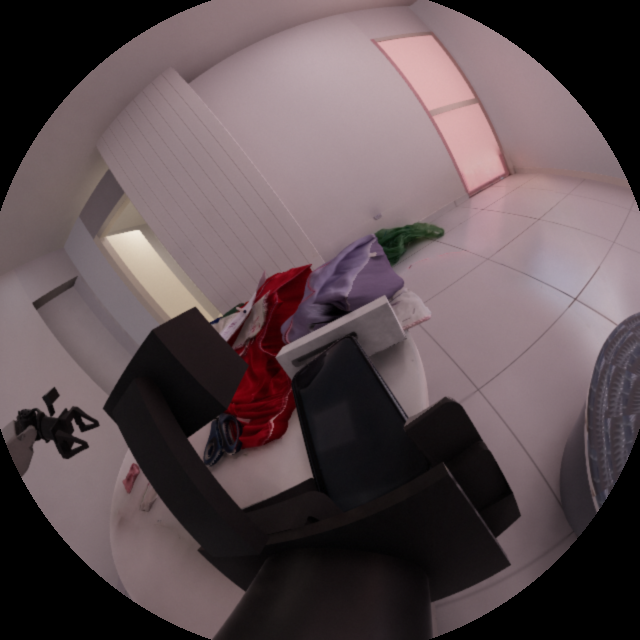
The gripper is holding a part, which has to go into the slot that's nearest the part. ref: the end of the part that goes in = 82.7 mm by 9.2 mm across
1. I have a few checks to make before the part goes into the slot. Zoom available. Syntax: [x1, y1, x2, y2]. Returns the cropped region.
[130, 260, 450, 580]
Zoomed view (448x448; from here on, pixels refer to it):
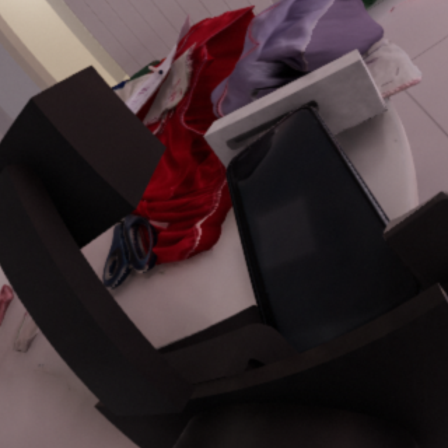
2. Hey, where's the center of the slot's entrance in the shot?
[270, 127]
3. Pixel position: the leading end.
[266, 135]
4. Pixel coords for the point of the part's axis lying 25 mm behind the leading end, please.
[275, 156]
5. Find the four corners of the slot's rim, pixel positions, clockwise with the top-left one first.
[224, 141], [314, 99], [321, 110], [231, 151]
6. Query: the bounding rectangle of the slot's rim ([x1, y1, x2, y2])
[224, 99, 321, 151]
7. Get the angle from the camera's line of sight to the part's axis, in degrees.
40 degrees
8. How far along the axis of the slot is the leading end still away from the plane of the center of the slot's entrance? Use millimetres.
13.2 mm
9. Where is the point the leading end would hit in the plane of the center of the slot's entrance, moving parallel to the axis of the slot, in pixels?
[269, 127]
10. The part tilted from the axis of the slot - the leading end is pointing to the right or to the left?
Left
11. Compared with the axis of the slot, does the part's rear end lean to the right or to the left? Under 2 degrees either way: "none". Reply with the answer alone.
Right
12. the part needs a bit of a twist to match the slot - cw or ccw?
cw
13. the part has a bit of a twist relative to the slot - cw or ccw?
ccw
